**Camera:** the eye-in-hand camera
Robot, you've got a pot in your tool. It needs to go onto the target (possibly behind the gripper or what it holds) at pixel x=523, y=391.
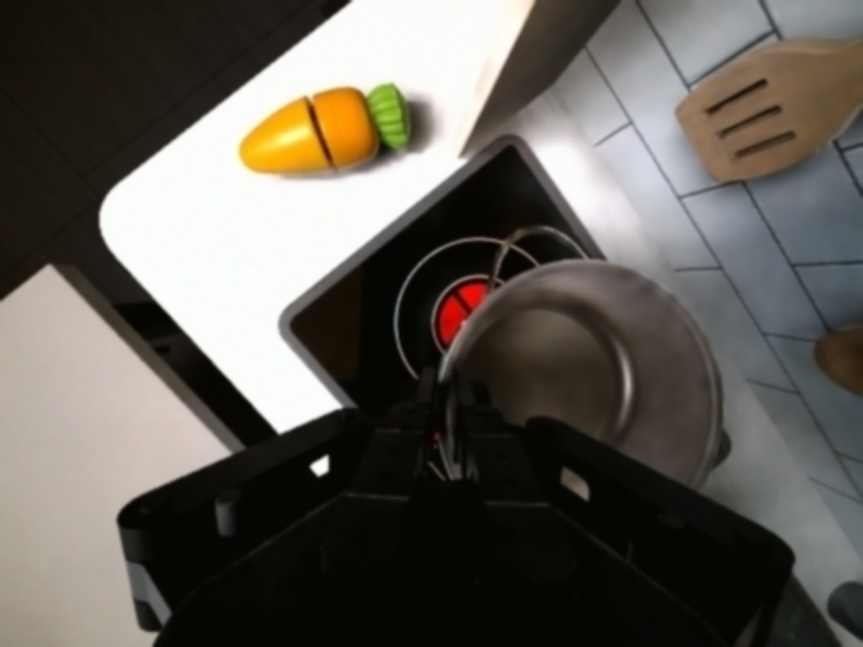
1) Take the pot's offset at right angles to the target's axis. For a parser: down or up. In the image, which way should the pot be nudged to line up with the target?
down

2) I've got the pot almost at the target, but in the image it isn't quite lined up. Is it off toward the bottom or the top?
top

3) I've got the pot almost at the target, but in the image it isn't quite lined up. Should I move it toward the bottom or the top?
bottom

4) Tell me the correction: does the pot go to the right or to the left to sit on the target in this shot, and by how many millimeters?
To the right, 8.9 millimeters

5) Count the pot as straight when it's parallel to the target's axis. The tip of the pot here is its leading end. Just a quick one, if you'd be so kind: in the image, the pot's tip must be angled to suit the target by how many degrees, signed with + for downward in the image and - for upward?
-7°
